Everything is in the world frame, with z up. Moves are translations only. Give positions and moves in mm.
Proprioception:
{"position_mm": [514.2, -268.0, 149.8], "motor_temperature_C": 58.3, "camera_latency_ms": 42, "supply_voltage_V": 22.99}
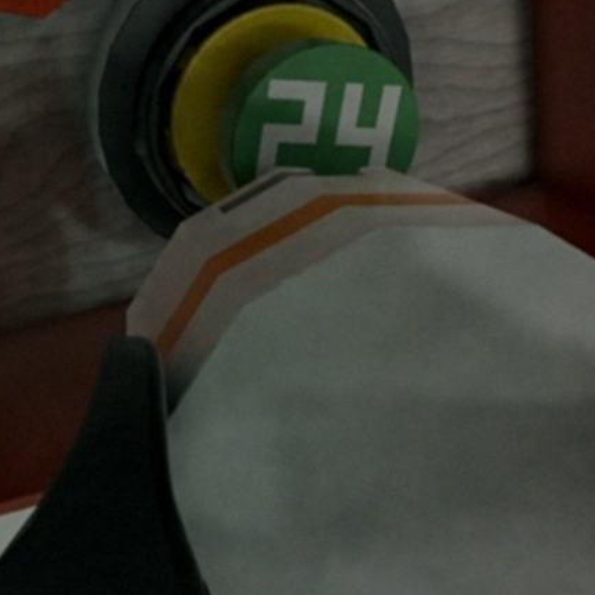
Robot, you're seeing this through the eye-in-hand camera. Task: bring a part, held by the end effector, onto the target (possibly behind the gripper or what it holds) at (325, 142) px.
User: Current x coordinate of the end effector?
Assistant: 514.2
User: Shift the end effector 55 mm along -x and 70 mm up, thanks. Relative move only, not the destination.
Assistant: [-55.0, 0.0, 70.0]
